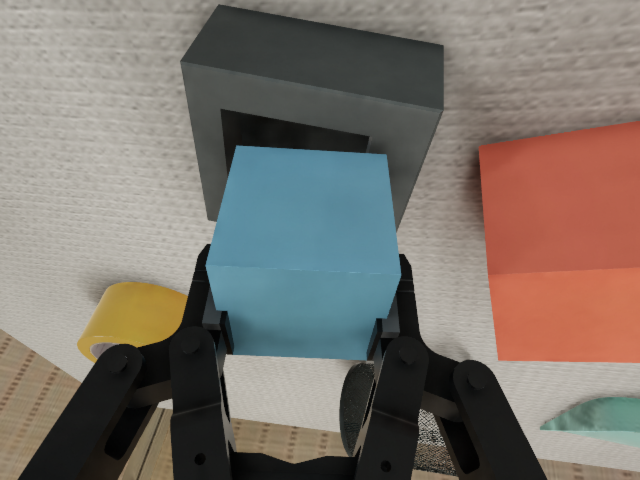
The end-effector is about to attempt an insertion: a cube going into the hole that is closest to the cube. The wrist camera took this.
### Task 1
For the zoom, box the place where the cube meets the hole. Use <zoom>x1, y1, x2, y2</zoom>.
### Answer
<zoom>180, 40, 500, 360</zoom>
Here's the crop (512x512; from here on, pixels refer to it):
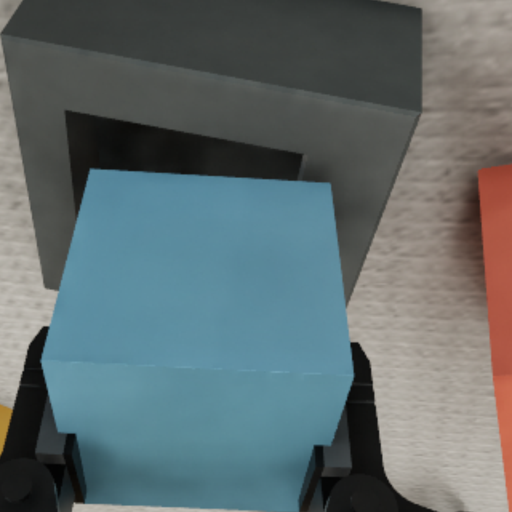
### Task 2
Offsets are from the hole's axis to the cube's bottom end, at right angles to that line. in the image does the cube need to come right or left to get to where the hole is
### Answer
left
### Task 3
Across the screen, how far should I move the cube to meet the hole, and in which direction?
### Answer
9 mm to the left
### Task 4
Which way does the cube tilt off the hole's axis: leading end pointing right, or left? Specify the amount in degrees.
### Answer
Left, 7 degrees
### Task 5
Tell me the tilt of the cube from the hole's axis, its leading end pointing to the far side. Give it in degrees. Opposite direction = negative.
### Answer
+5
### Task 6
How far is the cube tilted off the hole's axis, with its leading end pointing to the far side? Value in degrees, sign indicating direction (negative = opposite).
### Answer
+5
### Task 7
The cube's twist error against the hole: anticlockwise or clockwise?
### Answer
The twist error is anticlockwise.
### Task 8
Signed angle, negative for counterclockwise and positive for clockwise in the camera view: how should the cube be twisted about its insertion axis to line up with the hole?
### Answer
3°
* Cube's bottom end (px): [206, 262]
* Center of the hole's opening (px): [180, 221]
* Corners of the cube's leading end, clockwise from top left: [89, 168], [330, 182], [297, 336], [107, 325]
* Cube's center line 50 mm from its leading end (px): [195, 449]
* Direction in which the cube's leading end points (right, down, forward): [0.02, -0.76, 0.65]
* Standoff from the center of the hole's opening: 12 mm
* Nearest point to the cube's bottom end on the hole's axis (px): [169, 257]
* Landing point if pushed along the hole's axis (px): [215, 225]
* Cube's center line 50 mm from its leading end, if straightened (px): [157, 453]
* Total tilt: 9 degrees
